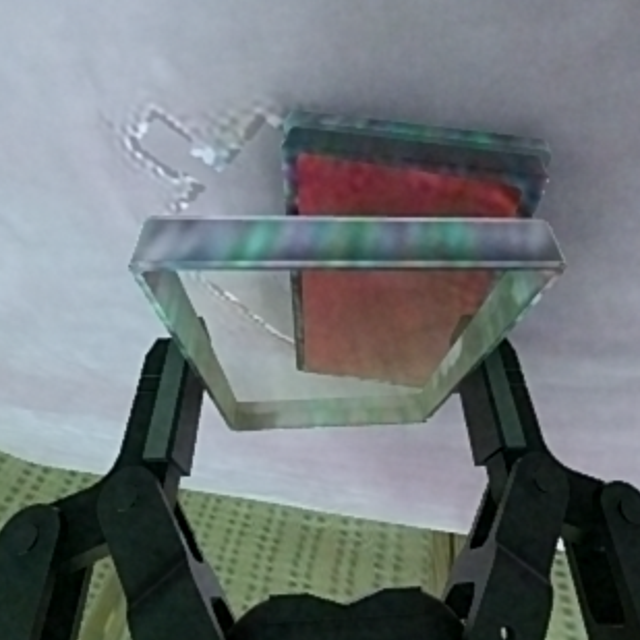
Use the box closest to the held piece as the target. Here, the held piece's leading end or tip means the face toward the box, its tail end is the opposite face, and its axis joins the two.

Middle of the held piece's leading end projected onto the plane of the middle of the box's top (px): (352, 275)
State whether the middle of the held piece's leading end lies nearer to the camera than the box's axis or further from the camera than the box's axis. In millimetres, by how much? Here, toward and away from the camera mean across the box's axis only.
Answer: Nearer, 9 mm
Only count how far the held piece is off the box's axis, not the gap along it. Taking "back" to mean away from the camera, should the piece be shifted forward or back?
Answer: back
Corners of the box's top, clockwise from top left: (278, 140), (552, 174), (461, 402), (295, 370)
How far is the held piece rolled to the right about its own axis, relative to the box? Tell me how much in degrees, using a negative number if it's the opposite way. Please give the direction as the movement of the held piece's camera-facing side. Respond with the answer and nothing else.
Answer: 3
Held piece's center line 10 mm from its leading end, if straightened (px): (330, 373)
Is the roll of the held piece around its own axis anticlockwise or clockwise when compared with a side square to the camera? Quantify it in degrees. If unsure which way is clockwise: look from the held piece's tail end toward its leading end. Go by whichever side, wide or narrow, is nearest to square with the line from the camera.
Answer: Clockwise, 4 degrees
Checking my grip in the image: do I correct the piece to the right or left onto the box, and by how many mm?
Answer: Right, 15 mm
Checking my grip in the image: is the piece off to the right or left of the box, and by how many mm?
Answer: Left, 15 mm
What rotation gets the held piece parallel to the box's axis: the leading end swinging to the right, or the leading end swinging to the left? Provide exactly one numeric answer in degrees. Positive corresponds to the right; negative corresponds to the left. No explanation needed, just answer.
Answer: 13
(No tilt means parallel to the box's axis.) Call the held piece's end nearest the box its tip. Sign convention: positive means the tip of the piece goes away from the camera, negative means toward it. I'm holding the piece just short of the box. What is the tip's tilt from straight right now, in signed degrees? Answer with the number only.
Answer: -12
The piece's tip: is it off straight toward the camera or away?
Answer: Toward, by 12°.
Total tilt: 18 degrees
